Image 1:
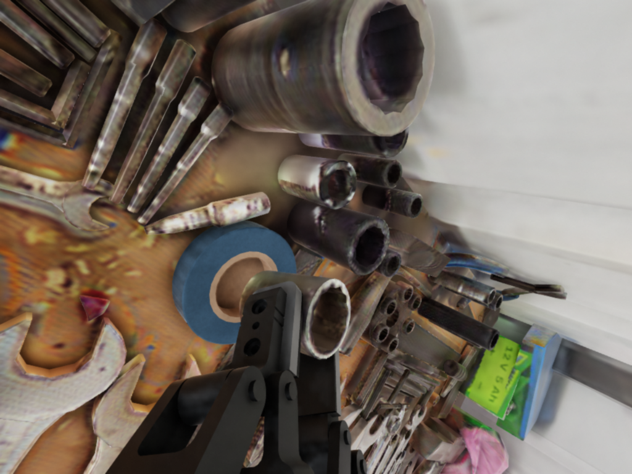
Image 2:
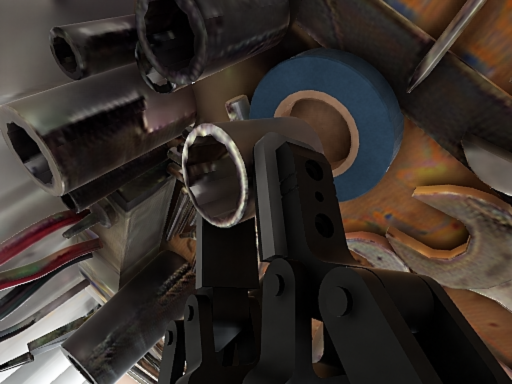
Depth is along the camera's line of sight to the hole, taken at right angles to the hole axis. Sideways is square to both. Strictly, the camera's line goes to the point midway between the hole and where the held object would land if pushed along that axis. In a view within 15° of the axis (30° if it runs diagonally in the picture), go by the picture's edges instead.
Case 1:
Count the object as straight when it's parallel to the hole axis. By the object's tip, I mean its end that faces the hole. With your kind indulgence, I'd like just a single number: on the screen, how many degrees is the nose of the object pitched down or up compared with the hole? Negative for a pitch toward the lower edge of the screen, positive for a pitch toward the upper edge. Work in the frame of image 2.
-18°

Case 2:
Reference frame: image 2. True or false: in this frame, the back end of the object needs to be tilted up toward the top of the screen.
False
